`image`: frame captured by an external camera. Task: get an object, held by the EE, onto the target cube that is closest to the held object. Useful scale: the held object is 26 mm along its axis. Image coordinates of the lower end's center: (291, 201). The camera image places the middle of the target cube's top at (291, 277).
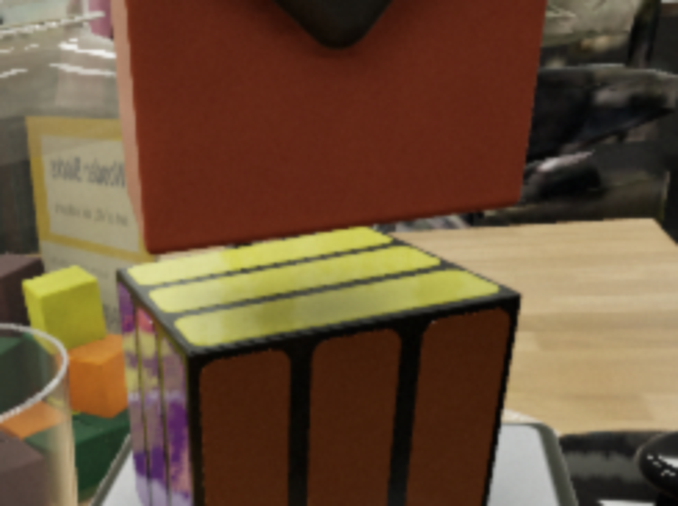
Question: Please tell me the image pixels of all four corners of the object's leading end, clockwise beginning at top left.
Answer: (127, 197), (400, 158), (522, 207), (146, 258)
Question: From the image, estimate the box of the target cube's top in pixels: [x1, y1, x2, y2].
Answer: [113, 222, 526, 353]
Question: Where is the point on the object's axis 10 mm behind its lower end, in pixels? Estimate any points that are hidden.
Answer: (292, 61)
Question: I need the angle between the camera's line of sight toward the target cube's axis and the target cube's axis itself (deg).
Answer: 74°
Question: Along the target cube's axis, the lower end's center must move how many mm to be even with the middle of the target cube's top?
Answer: 8.6 mm
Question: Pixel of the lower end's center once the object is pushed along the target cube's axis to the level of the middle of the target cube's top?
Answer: (289, 305)
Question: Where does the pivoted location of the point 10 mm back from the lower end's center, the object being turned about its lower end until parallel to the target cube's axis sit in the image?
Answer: (293, 61)
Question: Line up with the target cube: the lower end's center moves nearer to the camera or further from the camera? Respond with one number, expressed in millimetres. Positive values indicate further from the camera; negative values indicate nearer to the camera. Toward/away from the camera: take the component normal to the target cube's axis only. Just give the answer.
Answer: +8.2
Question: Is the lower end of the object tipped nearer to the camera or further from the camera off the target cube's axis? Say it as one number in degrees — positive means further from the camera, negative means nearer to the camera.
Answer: -1
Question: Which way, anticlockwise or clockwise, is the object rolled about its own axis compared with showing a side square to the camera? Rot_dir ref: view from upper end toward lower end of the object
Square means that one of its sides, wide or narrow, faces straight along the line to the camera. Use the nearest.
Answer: anticlockwise
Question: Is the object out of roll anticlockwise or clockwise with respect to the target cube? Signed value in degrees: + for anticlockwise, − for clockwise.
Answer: -9
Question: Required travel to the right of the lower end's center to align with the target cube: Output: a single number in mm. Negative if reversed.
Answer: +0.1
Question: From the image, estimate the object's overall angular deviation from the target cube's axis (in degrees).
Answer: 1°
